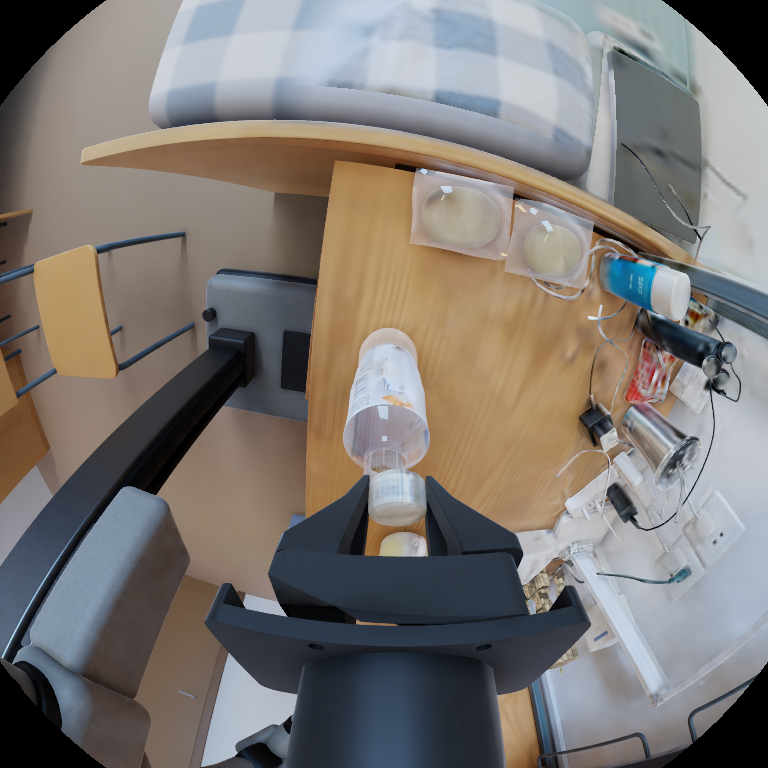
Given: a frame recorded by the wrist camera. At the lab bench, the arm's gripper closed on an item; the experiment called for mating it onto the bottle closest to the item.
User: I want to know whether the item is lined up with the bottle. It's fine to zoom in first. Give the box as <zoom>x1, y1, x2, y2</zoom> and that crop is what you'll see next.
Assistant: <zoom>330, 380, 470, 520</zoom>
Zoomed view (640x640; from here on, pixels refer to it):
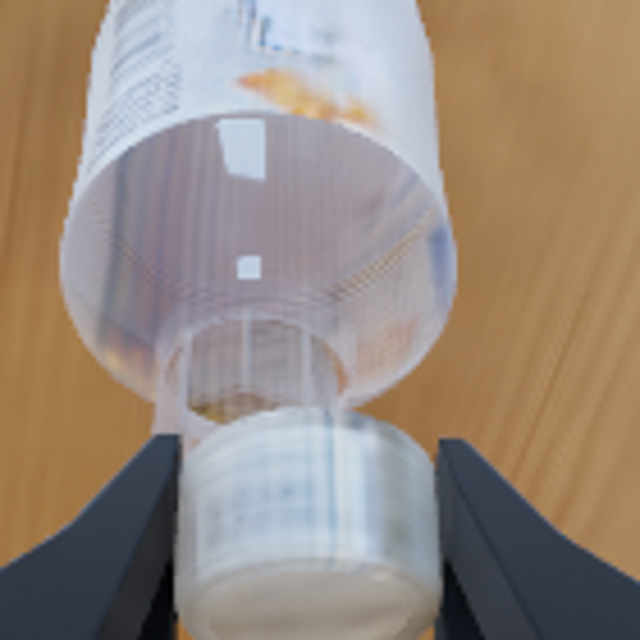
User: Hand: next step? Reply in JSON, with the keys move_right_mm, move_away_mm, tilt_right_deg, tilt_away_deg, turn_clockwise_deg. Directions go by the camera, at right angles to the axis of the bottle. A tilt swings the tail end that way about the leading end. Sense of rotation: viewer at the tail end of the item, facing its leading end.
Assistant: {"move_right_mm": -7.3, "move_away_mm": 12.8, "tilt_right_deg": -1, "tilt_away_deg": -12, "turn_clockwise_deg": 0}
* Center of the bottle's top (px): (244, 453)
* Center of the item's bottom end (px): (305, 471)
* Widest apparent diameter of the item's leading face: 236 px
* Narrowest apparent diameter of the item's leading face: 128 px
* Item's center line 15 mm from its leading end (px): (308, 584)
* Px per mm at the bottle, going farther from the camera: 5.6
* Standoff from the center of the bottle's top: 16.3 mm
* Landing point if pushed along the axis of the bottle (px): (303, 379)
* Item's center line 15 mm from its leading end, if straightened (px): (306, 568)
